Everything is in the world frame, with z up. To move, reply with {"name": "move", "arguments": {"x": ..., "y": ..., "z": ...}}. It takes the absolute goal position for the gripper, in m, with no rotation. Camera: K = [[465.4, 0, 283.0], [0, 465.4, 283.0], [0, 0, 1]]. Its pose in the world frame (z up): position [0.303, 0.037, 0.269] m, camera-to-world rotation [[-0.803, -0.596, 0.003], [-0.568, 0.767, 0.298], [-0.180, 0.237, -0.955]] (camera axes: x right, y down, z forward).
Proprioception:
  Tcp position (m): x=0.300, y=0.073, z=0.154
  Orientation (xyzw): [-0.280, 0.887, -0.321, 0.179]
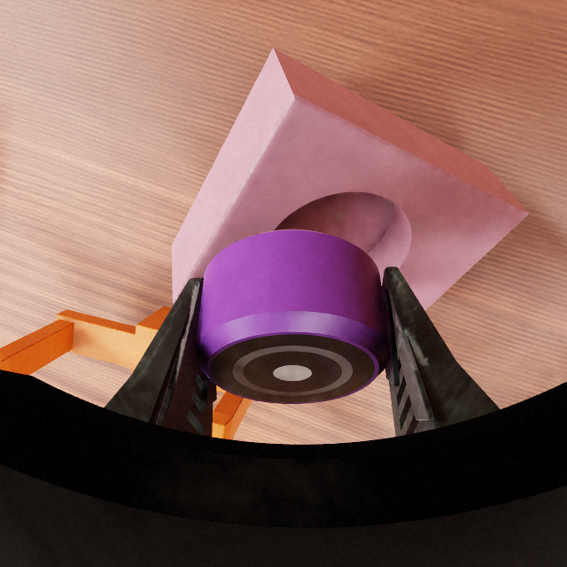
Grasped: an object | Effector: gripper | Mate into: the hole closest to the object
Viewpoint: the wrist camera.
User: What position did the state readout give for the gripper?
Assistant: x=0.300, y=0.073, z=0.154
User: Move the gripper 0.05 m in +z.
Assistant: {"name": "move", "arguments": {"x": 0.300, "y": 0.073, "z": 0.204}}
